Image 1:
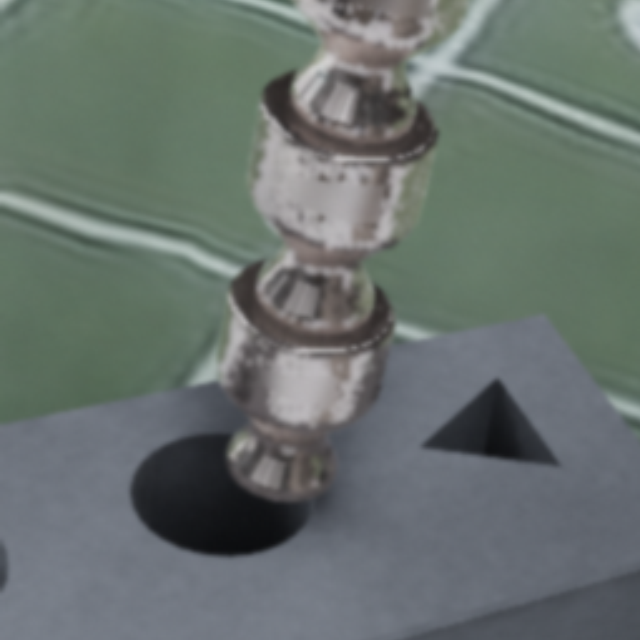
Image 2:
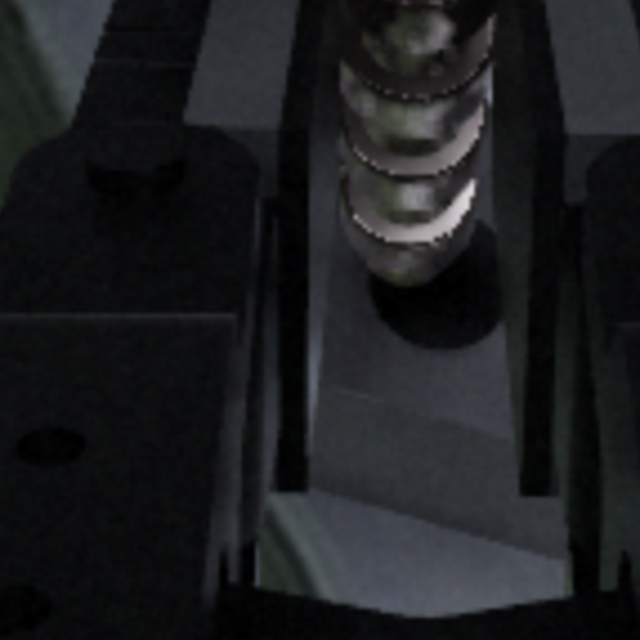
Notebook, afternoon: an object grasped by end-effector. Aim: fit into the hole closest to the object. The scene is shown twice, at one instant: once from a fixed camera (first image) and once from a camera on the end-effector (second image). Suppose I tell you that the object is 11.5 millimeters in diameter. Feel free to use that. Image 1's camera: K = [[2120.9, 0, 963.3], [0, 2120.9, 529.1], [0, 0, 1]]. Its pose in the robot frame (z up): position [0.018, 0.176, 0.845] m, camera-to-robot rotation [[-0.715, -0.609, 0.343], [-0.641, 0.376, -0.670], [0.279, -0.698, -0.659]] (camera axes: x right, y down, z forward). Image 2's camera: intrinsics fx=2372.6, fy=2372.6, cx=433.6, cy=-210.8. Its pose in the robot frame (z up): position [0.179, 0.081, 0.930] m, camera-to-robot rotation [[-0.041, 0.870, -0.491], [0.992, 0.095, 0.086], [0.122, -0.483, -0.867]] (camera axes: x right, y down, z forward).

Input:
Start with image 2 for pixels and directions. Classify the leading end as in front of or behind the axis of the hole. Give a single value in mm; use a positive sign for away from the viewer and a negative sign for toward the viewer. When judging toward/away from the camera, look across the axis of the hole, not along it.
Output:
+0.9

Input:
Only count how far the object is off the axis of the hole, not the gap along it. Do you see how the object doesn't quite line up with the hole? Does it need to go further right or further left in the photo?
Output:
It needs to go further right.

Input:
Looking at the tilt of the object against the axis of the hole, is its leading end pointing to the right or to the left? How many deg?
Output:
Right, 5 degrees
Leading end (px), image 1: (280, 469)
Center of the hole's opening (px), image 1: (223, 493)
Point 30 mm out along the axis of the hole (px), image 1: (246, 169)
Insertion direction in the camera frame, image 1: [-0.28, 0.70, 0.66]
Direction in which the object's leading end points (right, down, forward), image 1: [-0.34, 0.73, 0.59]
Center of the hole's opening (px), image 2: (441, 277)
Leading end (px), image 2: (407, 243)
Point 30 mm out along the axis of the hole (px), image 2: (489, 159)
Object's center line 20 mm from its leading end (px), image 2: (411, 163)
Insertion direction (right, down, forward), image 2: [-0.12, 0.48, 0.87]
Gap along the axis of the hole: 2.5 mm
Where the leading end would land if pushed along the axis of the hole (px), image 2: (404, 252)
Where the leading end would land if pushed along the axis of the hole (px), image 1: (278, 493)
